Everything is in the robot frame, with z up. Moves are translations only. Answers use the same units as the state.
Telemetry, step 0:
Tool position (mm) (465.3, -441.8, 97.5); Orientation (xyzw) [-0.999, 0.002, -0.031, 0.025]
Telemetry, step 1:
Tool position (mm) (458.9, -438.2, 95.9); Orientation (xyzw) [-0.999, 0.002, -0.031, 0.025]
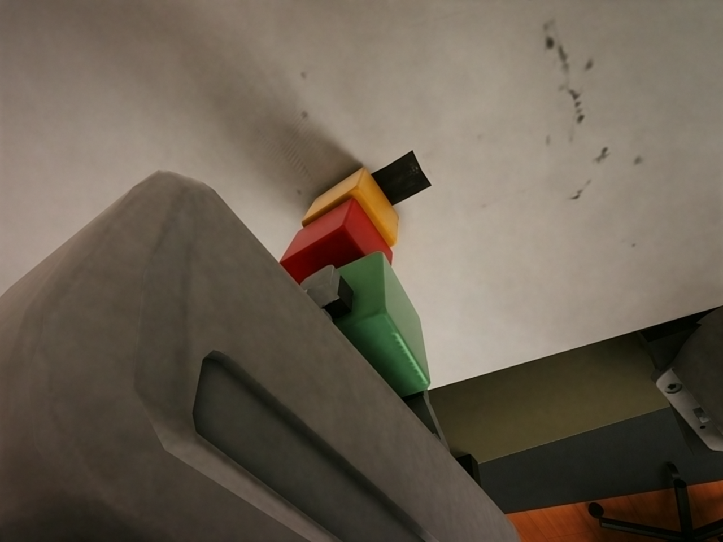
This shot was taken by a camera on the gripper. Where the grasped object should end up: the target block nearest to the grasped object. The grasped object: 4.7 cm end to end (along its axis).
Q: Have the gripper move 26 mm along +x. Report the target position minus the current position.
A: (26.0, 0.0, 0.0)

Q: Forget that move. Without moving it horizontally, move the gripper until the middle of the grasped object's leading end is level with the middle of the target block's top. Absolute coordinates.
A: (458.9, -438.2, 75.8)

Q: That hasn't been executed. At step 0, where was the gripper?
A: (465.3, -441.8, 97.5)
